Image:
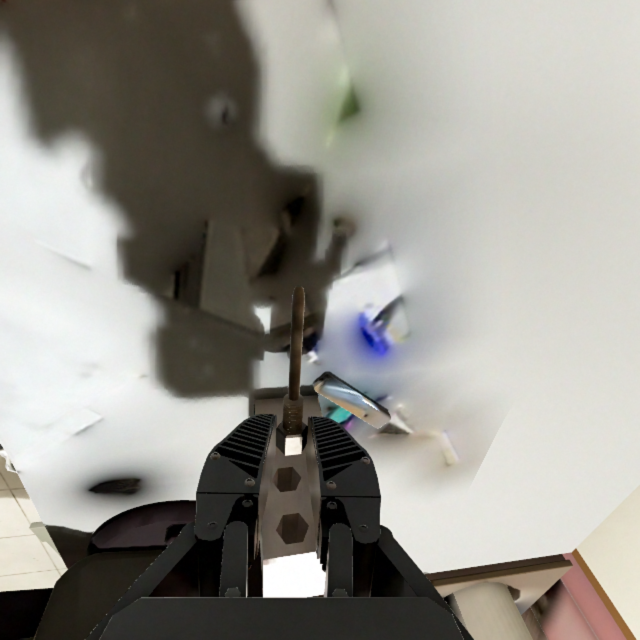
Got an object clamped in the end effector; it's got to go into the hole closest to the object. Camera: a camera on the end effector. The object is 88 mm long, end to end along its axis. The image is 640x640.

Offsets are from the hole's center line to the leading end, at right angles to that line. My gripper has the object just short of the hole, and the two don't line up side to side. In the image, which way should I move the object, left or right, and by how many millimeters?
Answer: Left, 2 mm
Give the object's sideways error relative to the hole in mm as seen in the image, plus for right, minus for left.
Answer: +2 mm
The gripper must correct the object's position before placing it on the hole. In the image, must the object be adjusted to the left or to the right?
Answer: To the left
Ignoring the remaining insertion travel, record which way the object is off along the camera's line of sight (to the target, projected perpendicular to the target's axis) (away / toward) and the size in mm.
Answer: Toward, 3 mm
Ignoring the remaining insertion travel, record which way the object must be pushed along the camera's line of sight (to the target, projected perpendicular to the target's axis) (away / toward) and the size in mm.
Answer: Away, 3 mm
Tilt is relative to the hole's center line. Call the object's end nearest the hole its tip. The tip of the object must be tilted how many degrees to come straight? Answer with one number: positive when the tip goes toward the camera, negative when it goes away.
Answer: -9°
